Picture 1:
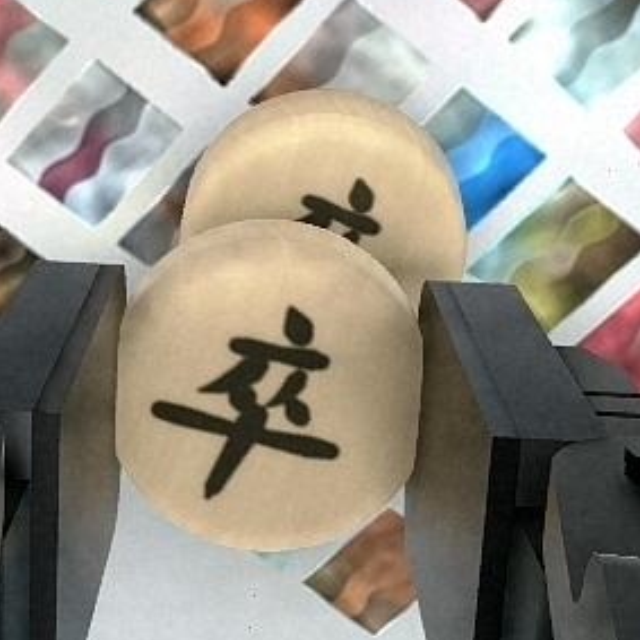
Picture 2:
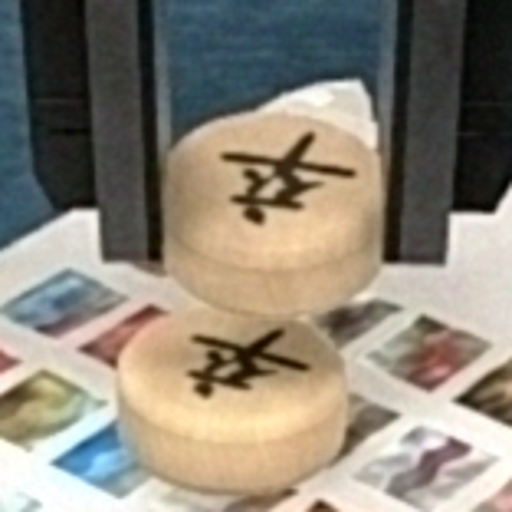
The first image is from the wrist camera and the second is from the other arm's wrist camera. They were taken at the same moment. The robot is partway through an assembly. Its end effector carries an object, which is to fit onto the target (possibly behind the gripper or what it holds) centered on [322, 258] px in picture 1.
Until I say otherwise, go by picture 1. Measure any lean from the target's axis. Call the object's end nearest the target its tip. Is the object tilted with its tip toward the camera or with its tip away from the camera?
It's tilted 10.1° with its tip away from the camera.
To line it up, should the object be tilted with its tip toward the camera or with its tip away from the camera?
Tilt it 10.1° with its tip toward the camera.
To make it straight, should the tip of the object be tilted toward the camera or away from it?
The tip should be tilted 10.1° toward the camera.
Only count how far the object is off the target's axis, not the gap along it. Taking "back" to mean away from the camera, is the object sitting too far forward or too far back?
too far back
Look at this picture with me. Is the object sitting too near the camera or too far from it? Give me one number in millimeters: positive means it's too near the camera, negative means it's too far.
-4 mm
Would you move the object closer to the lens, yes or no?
Yes
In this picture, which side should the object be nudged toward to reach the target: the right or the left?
It should be nudged toward the right.
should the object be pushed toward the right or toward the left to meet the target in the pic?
toward the right
